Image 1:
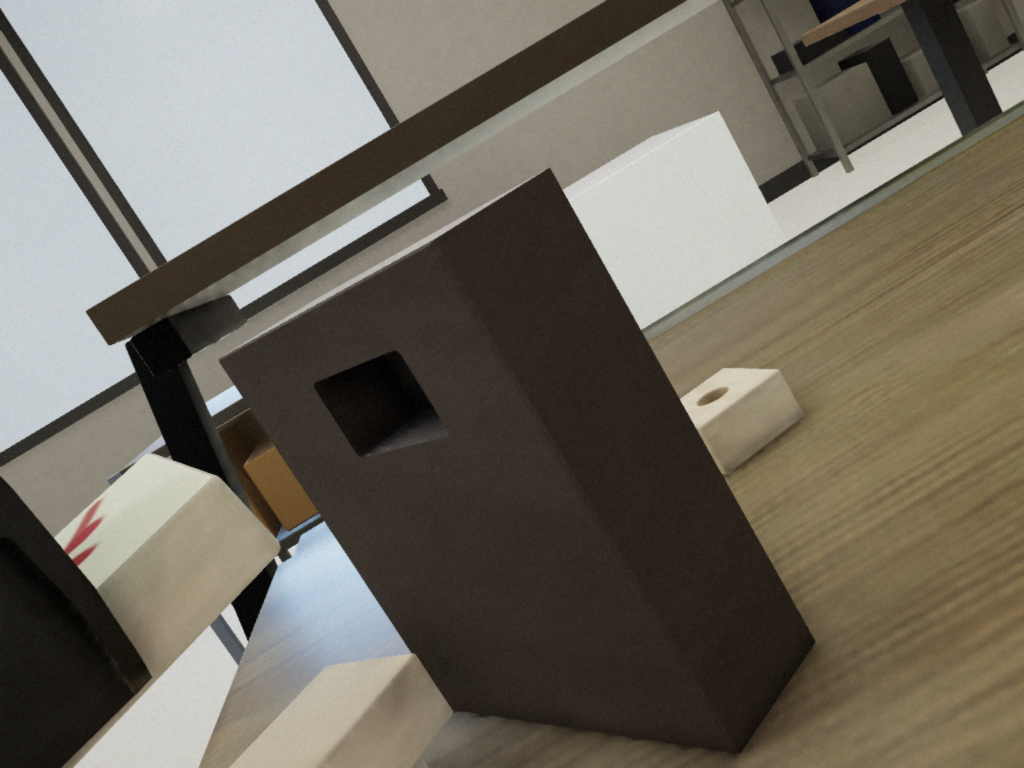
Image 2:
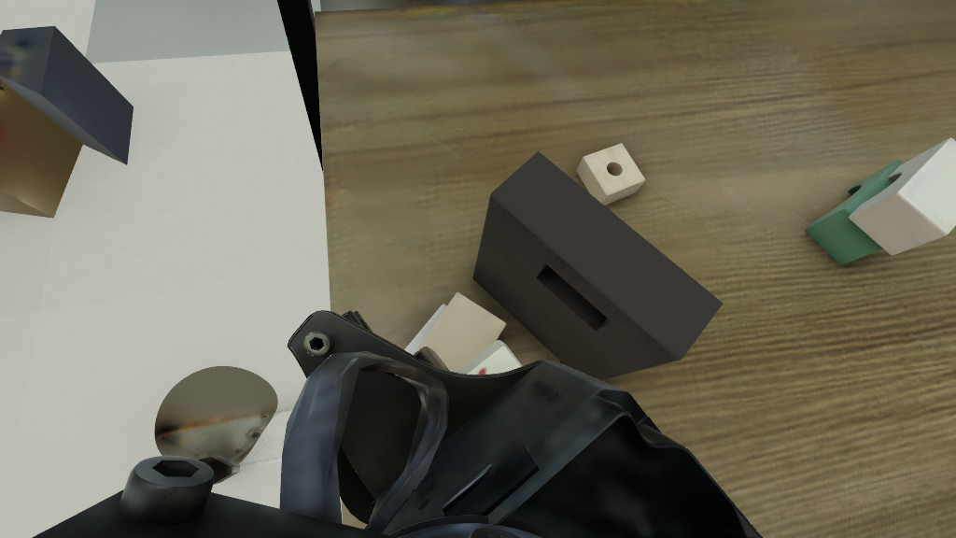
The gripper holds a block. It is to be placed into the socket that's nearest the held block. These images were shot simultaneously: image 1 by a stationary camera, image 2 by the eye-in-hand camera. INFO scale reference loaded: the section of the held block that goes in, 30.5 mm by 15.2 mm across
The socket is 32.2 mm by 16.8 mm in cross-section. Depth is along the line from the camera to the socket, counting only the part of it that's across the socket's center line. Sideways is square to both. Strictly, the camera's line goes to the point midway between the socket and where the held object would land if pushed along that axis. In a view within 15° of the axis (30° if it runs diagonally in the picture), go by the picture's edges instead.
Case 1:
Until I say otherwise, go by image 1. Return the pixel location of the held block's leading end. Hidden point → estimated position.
(215, 493)
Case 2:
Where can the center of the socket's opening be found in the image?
(376, 408)
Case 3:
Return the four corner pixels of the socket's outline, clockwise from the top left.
(311, 384), (397, 348), (450, 435), (359, 458)
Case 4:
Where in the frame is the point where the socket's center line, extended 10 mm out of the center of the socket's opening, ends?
(335, 438)
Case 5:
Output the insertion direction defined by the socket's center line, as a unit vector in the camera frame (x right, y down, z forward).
[0.63, -0.51, 0.59]
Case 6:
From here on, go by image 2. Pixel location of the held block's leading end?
(528, 372)
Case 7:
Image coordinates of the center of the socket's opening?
(571, 298)
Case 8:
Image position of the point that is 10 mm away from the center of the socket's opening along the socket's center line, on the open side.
(555, 316)
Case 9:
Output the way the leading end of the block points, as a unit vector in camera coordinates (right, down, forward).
[0.77, -0.63, 0.10]
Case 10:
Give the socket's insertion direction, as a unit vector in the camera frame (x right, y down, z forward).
[0.69, -0.66, 0.30]
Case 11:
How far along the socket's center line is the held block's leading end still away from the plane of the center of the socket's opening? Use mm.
34 mm
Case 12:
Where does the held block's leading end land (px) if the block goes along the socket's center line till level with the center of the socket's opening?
(587, 305)
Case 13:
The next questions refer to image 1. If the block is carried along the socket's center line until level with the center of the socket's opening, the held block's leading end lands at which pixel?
(377, 377)
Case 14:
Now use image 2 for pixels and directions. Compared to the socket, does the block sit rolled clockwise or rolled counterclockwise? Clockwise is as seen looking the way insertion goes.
clockwise
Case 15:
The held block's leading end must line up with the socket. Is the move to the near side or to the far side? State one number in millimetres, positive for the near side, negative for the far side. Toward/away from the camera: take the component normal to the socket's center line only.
-5
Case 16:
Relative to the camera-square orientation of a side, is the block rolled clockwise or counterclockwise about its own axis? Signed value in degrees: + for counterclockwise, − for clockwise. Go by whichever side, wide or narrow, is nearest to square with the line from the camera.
-14
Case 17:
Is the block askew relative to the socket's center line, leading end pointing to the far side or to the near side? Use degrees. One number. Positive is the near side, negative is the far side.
+11
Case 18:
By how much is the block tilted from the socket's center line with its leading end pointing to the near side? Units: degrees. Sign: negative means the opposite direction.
+11
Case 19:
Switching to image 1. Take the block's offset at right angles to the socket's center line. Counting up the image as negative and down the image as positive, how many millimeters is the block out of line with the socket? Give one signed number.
-4 mm
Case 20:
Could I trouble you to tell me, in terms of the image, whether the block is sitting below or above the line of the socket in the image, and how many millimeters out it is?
Above, 4 mm
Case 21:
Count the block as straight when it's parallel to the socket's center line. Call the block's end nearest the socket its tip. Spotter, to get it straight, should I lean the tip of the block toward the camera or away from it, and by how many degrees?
Away from the camera, 8°
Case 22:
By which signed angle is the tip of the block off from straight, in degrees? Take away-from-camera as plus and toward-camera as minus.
-8°
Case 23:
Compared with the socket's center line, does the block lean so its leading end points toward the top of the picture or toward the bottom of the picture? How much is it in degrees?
up, 10°
